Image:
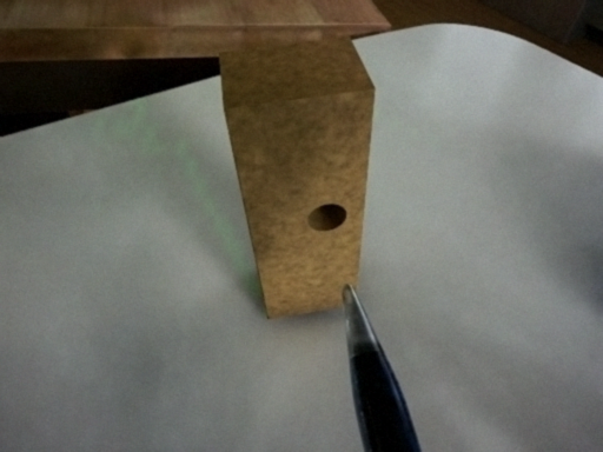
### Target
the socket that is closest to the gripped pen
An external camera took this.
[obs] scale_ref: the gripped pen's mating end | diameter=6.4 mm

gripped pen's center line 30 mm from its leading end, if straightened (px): x=378, y=404
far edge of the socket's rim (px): x=330, y=230
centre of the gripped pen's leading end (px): x=346, y=285
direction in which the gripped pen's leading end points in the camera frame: [-0.19, -0.80, 0.56]

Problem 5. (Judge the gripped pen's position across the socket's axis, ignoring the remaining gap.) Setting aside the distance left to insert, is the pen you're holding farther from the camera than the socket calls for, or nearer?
Nearer
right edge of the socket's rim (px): x=346, y=212

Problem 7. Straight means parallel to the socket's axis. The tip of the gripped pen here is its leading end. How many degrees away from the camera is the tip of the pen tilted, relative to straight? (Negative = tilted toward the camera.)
-6°

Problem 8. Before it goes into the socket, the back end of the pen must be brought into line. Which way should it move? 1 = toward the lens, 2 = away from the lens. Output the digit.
1
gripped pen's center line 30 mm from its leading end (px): x=380, y=407
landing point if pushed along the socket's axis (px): x=326, y=212
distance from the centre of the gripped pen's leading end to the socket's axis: 2.5 mm
